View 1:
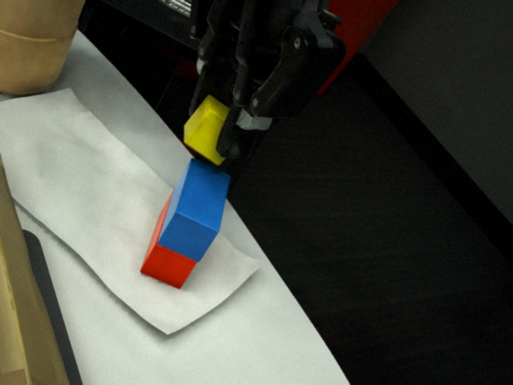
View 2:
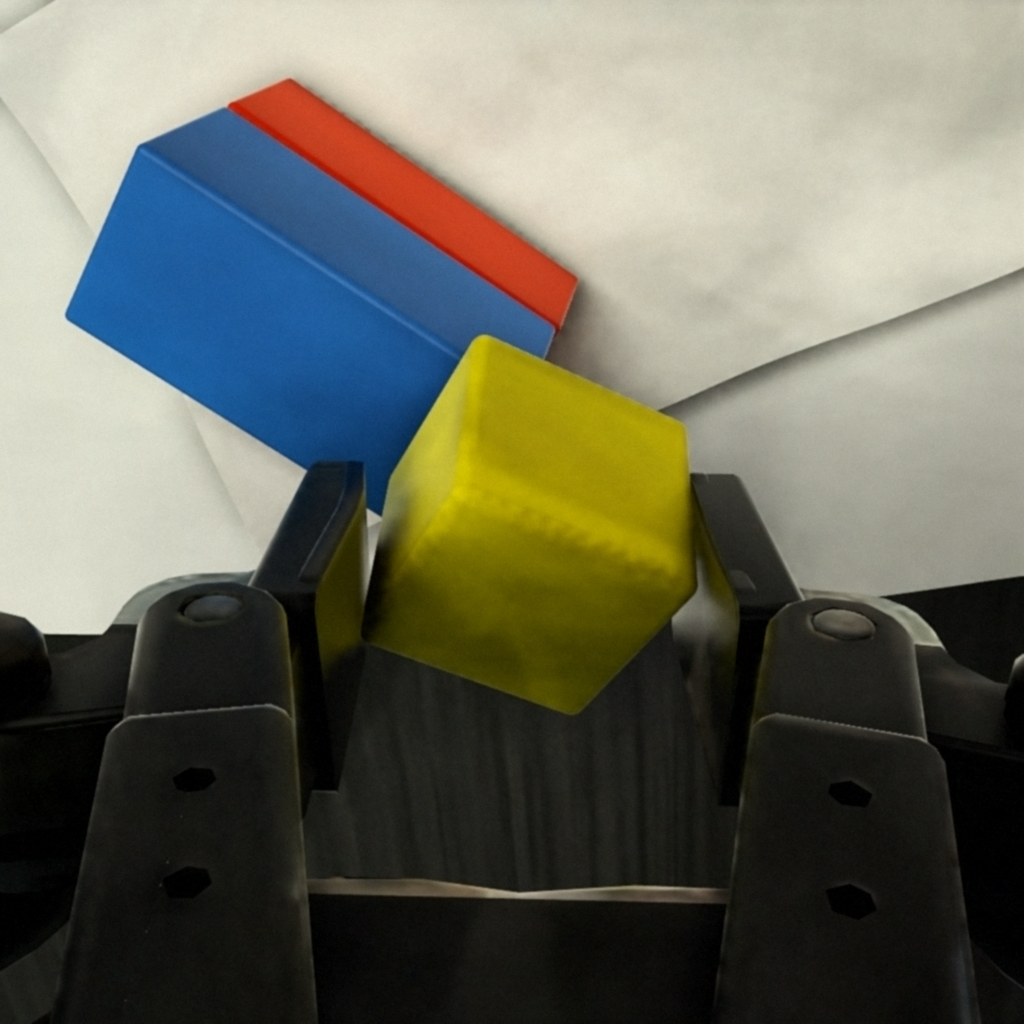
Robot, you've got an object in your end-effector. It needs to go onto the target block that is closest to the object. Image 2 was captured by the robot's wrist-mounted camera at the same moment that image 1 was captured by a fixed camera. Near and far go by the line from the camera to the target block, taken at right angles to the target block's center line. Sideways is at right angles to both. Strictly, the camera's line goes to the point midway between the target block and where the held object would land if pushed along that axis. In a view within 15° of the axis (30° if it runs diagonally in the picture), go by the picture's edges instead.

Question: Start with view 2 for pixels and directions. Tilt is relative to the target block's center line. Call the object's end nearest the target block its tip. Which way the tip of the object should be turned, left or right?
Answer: It should be turned to the right.
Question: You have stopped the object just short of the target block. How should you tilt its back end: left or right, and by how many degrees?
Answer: Left, 13.0°
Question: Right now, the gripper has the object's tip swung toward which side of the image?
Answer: Left
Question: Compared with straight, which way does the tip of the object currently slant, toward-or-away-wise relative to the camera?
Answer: Toward the camera
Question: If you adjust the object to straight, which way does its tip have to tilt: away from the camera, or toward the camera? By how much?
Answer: Away from the camera, 11.2 degrees
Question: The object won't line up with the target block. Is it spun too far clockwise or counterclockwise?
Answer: It's spun 3.5° too far counterclockwise.
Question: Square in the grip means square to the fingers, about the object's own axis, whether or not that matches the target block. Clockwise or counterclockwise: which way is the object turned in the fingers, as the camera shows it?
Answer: clockwise
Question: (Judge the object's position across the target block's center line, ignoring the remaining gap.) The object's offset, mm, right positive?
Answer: 33 mm
